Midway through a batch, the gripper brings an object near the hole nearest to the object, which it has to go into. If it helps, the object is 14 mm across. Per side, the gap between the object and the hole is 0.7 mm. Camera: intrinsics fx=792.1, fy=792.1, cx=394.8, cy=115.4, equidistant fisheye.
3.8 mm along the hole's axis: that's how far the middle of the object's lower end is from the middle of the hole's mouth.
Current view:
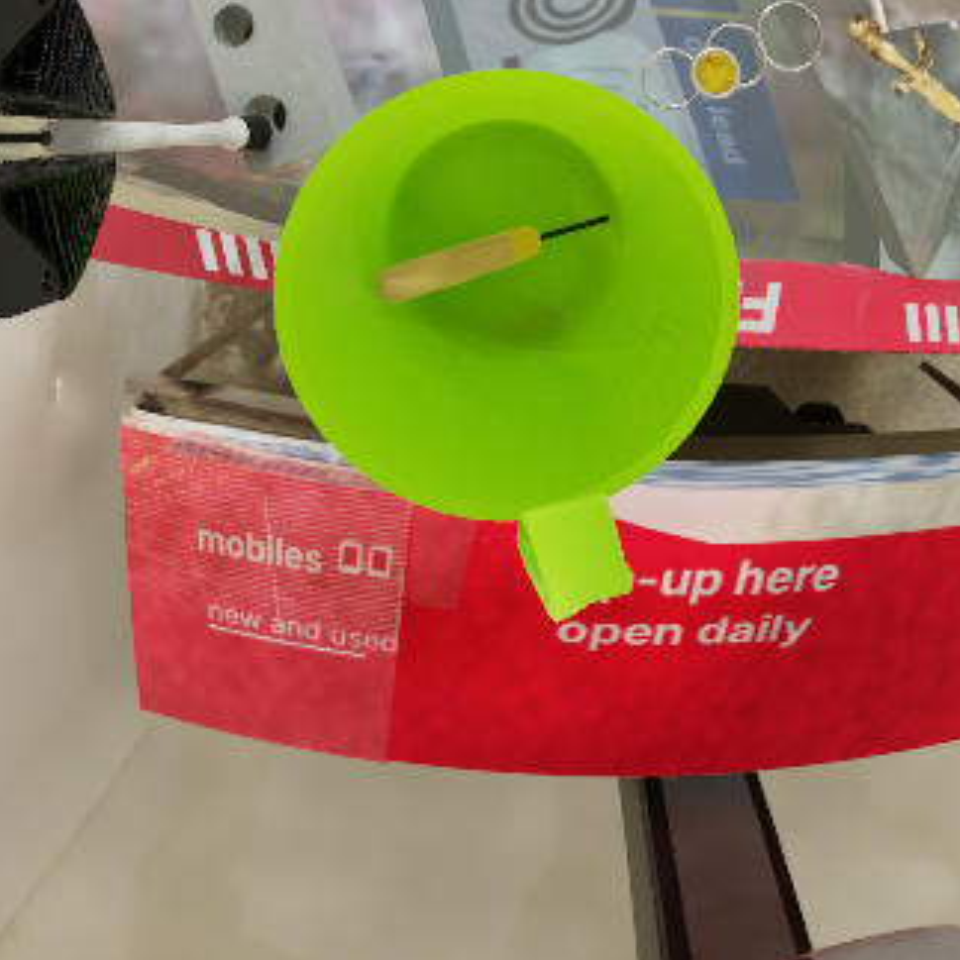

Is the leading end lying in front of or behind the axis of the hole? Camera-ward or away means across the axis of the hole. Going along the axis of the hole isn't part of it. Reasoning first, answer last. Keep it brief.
Leading end at (256, 133), hole at (265, 116)
Gap along the axis ≈ 3.8 mm
Pushed straight in, it lands at (259, 133)
Its miss has a component of 5.8 px away from the viewer
Scale that way ≈ 2.74 px/mm
Offset = 5.8 / 2.74 = 2.1 mm
=> Behind

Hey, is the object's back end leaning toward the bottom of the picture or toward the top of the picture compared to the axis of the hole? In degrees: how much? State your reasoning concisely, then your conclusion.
Leading end at (256, 133)
50 mm back along its center line: (162, 135)
If it were straight, that would be at (201, 136)
The difference has a component of 1.7 px toward the top of the picture
At about 3.51 px/mm, that's 1.7 / 3.51 = 0.5 mm
Its back end leans asin(0.5 / 50) = 1° that way, so its leading end points toward the bottom of the picture
=> 1° up

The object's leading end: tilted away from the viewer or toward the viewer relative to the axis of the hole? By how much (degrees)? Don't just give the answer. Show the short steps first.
Leading end at (256, 133)
50 mm back along its center line: (162, 135)
If it were straight, that would be at (201, 136)
The difference has a component of 41.2 px away from the viewer
At about 3.18 px/mm, that's 41.2 / 3.18 = 13.0 mm
Its back end leans asin(13.0 / 50) = 15° that way, so its leading end points toward the viewer
=> 15° toward
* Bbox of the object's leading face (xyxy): [239, 112, 273, 154]
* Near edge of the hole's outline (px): (286, 115)
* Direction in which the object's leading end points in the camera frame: [0.39, 0.01, 0.92]
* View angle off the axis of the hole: 17°
